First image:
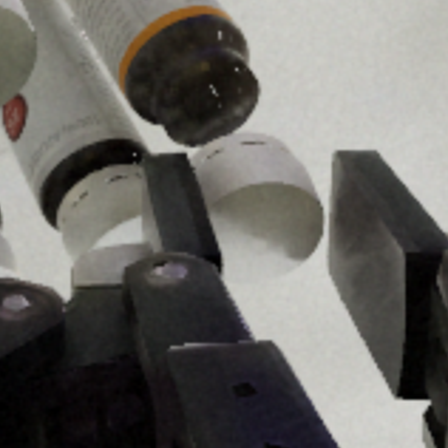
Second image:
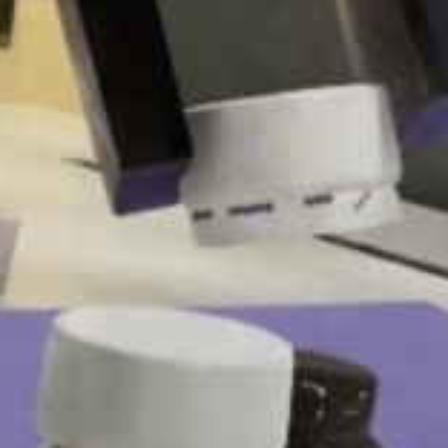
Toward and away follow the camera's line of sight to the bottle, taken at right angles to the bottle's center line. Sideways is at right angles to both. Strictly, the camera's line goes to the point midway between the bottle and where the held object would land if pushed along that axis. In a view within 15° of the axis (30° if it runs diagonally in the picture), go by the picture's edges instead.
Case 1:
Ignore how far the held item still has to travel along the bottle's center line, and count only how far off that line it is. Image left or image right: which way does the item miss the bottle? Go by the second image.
Image left
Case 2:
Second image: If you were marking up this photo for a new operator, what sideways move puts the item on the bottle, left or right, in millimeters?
Right, 1 mm
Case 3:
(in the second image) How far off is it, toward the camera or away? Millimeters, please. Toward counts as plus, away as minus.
+4 mm
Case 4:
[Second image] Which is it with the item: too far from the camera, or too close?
Too close to the camera, 4 mm.
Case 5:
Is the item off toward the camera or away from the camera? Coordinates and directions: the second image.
toward the camera
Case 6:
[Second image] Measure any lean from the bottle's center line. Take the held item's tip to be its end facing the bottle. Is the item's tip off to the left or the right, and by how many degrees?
The right, 15°
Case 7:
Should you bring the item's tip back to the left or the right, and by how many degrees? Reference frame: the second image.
The left, 15°
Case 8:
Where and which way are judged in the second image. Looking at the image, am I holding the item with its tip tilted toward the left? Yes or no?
No
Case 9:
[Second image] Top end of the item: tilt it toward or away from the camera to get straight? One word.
toward
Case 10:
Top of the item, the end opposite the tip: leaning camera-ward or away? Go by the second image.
Away
